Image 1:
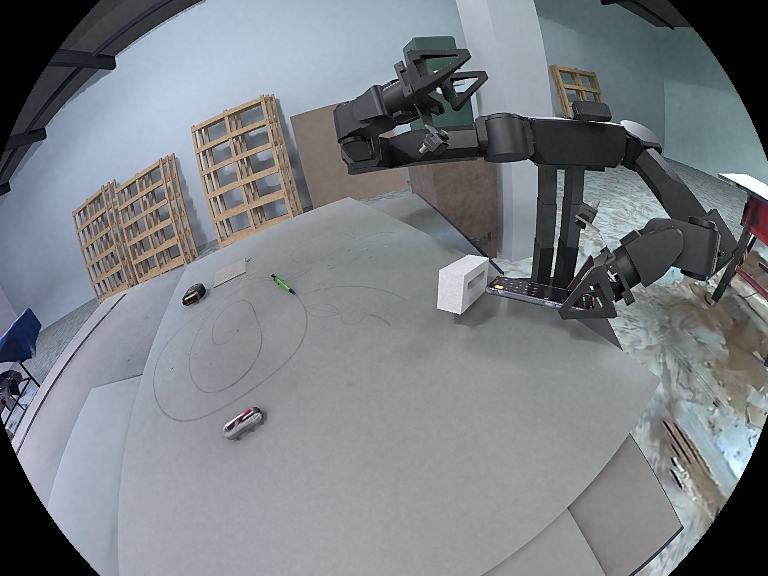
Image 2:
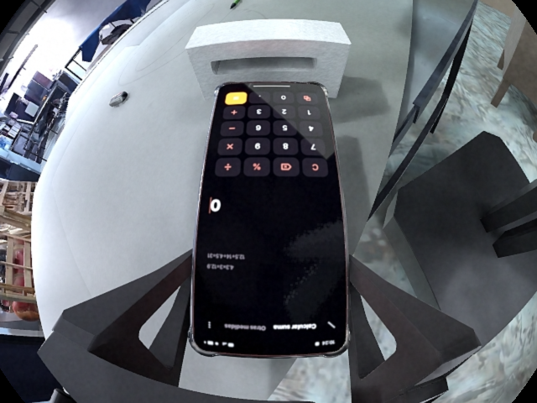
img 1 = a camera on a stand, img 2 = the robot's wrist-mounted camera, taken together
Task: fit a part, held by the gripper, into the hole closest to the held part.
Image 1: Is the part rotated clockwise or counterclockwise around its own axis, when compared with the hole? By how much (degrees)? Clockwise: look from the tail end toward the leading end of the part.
clockwise, 1°

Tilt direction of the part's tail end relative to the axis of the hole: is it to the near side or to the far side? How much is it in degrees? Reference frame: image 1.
0°

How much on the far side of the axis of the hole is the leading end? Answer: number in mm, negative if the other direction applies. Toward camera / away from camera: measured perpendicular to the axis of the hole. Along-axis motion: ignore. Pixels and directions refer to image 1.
5.8

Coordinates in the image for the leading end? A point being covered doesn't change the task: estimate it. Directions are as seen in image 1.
(491, 283)

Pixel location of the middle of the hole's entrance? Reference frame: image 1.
(476, 280)

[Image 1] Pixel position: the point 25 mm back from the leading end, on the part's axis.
(506, 286)

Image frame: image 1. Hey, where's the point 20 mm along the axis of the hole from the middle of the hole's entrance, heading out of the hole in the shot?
(488, 282)

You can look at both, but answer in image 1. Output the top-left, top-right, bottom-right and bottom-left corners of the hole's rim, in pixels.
(467, 283), (484, 269), (483, 278), (466, 292)

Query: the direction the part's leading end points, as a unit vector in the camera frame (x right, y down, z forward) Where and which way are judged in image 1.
[-0.79, -0.20, 0.57]

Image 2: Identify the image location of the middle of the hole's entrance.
(263, 64)

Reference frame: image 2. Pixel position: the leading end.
(271, 84)

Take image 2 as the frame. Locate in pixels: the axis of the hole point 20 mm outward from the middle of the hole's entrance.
(263, 79)

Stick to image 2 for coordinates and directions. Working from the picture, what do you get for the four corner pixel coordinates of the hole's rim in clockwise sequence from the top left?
(209, 61), (318, 57), (315, 72), (213, 75)

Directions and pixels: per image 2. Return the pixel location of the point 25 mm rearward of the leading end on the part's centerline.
(271, 108)

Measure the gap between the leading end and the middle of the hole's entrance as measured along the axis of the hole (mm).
22.7 mm

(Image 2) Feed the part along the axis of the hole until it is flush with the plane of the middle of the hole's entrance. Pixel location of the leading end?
(271, 66)

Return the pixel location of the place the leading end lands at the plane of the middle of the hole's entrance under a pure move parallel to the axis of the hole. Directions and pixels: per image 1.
(477, 280)

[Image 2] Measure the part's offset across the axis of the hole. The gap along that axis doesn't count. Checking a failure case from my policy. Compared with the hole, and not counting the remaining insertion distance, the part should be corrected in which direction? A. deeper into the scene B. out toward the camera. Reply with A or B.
B

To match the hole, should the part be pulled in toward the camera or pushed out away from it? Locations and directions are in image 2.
Pulled in

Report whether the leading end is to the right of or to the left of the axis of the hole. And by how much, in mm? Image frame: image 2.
right, 5.6 mm

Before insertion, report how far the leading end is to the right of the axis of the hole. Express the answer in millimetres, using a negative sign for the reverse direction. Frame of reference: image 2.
5.6
